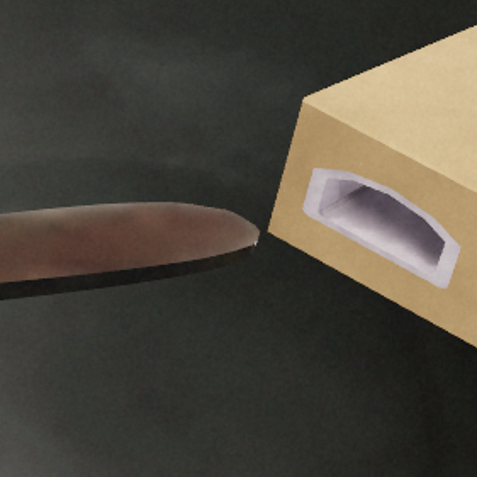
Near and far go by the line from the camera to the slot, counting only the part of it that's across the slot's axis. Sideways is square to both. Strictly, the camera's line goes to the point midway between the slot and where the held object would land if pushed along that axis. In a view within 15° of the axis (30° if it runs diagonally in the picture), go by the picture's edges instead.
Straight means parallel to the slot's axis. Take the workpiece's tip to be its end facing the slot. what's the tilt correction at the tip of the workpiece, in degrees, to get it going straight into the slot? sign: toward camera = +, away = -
+14°

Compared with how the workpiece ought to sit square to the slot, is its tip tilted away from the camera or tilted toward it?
Away from the camera

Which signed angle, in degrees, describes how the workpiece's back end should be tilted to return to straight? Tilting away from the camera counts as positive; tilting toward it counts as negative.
+14°

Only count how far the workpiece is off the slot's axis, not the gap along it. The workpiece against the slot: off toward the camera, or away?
away

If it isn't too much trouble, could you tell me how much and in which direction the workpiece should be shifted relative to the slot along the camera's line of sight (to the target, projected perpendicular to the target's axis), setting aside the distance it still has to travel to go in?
8 mm toward the camera

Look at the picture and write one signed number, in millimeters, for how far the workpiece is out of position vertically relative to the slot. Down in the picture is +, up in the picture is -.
-7 mm

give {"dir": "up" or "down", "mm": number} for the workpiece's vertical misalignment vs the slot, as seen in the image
{"dir": "up", "mm": 7}

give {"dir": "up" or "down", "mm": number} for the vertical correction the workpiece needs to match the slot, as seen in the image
{"dir": "down", "mm": 7}

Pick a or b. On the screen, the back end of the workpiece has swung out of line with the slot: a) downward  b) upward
b

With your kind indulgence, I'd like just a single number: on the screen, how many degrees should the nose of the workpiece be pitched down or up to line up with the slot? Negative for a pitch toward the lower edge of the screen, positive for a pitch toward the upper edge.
+11°
